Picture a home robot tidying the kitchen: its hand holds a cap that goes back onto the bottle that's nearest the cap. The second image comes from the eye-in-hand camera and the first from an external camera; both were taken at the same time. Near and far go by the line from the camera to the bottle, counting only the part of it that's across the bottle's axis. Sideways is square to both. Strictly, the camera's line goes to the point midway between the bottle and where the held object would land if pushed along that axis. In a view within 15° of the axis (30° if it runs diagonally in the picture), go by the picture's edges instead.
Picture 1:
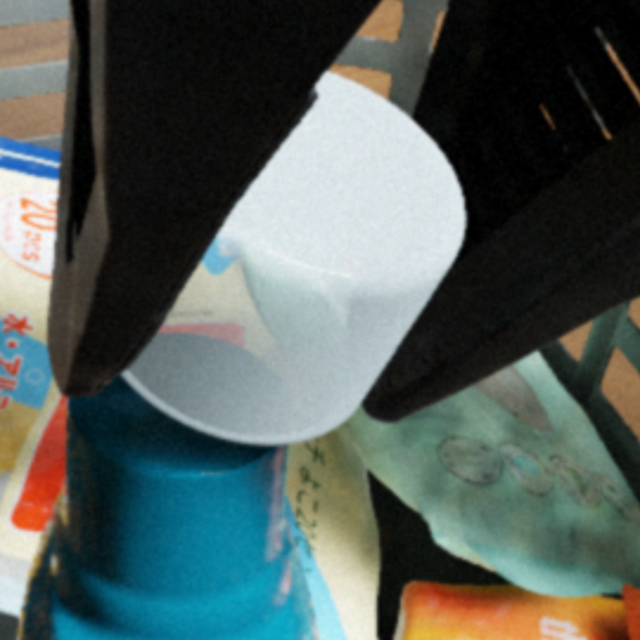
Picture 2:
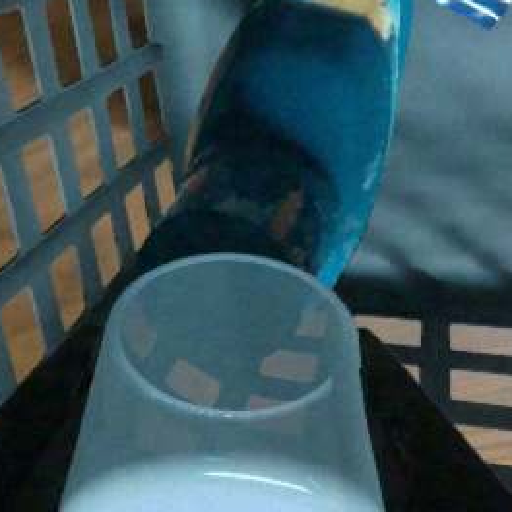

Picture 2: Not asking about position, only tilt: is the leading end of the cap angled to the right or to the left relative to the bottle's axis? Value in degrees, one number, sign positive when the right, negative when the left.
-17.0
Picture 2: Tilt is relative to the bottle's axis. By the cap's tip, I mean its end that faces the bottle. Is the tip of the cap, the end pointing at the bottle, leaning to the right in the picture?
No
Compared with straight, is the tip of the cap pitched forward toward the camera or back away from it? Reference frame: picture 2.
The tip is pitched forward toward the camera.
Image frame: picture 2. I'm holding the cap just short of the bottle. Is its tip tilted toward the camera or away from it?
Toward the camera.
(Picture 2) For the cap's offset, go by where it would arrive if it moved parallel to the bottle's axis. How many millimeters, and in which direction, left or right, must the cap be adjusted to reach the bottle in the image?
5.0 mm, left
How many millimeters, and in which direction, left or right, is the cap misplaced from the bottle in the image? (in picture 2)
5.0 mm, right
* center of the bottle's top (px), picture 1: [179, 394]
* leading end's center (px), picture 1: [228, 329]
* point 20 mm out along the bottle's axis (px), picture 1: [186, 253]
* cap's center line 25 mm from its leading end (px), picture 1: [309, 173]
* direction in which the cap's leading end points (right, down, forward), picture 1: [-0.23, 0.68, 0.69]
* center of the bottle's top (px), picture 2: [214, 294]
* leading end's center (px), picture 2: [231, 342]
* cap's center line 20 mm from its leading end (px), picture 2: [224, 493]
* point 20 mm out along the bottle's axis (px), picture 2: [164, 388]
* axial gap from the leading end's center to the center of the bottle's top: 9.2 mm
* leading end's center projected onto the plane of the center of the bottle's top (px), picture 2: [249, 302]
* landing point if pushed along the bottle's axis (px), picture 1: [224, 391]
